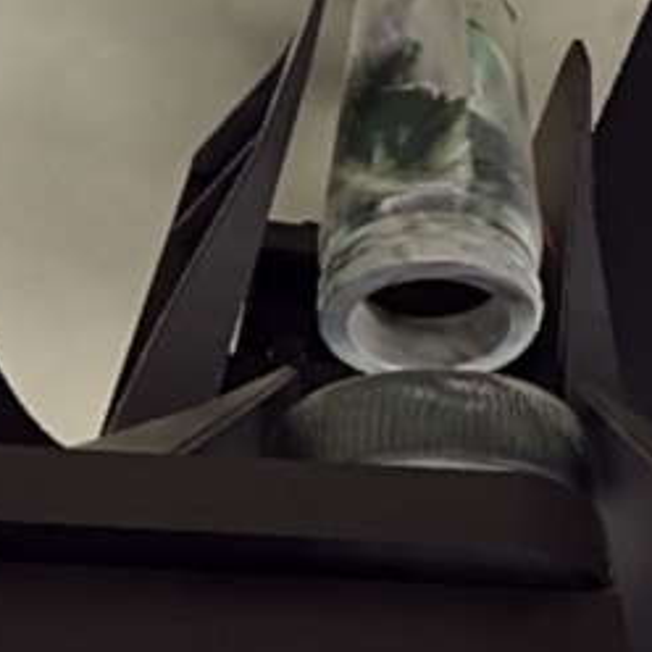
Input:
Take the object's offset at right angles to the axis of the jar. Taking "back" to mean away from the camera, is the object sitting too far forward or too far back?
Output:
too far forward
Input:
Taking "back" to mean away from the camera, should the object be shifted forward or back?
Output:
back
